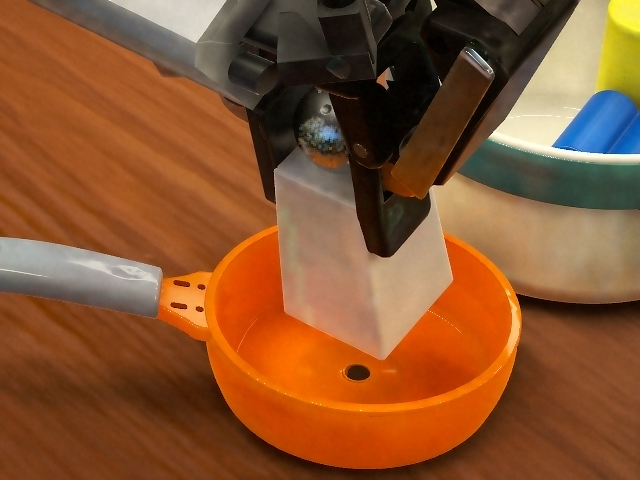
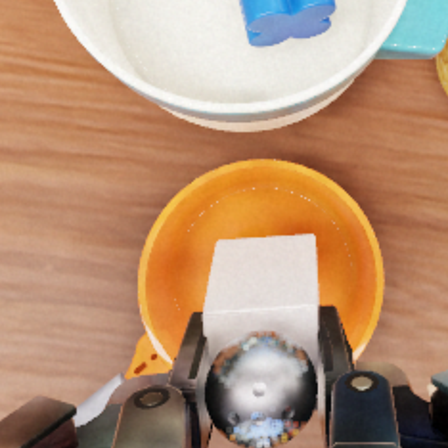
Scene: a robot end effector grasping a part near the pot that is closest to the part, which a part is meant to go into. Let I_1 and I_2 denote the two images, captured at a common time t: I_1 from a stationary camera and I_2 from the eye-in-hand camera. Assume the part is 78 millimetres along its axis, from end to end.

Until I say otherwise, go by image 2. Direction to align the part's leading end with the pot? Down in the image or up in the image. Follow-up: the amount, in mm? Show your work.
Leading end at (269, 283), pot at (263, 280)
Gap along the axis ≈ 4.7 mm
Pushed straight in, it lands at (269, 281)
Its miss has a component of 0.9 px down in the image
Scale that way ≈ 2.78 px/mm
Offset = 0.9 / 2.78 = 0.3 mm
Answer: Up, 0.3 mm

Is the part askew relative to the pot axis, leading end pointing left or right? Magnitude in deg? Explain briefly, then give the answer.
Leading end at (269, 283)
50 mm back along its center line: (264, 351)
If it were straight, that would be at (266, 304)
The difference has a component of 1.1 px left
At about 3.82 px/mm, that's 1.1 / 3.82 = 0.3 mm
Its tail end leans asin(0.3 / 50) = 0° that way
Answer: 0°

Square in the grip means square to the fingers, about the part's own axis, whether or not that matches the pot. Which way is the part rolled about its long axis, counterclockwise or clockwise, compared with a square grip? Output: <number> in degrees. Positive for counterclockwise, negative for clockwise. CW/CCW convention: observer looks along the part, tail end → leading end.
1

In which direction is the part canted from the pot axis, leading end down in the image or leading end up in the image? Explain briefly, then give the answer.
Leading end at (269, 283)
50 mm back along its center line: (264, 351)
If it were straight, that would be at (266, 304)
The difference has a component of 48.0 px down in the image
At about 3.91 px/mm, that's 48.0 / 3.91 = 12.3 mm
Its tail end leans asin(12.3 / 50) = 14° that way, so its leading end points up in the image
Answer: Up
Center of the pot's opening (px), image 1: (363, 307)
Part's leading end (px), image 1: (369, 297)
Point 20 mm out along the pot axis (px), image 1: (367, 250)
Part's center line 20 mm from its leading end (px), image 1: (362, 249)
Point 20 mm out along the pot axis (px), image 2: (261, 287)
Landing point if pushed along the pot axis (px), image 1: (368, 310)

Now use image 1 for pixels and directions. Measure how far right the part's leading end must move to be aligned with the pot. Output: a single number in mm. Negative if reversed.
-1.5

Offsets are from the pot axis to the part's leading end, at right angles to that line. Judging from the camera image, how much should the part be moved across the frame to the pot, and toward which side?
1.5 mm toward the left
